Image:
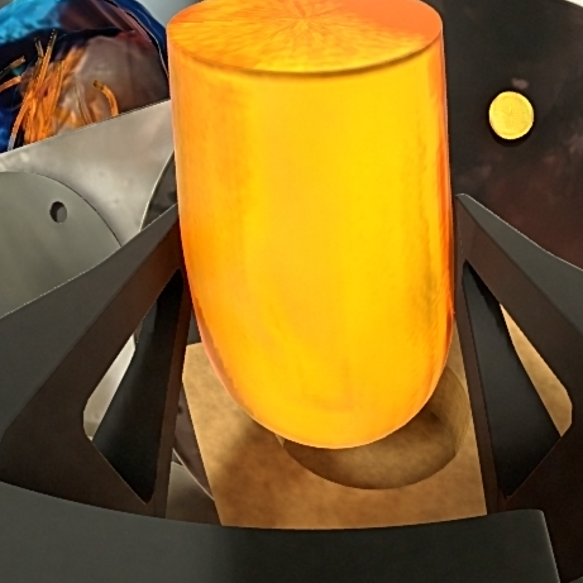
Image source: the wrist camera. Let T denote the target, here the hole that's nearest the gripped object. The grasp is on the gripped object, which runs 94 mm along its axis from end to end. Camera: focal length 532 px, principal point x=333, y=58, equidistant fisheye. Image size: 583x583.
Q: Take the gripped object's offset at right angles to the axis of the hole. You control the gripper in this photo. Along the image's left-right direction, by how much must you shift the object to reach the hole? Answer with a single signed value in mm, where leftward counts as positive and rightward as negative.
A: -11 mm
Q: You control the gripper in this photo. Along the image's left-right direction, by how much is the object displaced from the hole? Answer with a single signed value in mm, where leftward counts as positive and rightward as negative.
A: +11 mm
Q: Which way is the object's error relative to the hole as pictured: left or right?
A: Left
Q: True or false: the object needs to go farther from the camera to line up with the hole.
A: True
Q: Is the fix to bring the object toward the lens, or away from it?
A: Away from the lens, 9 mm.
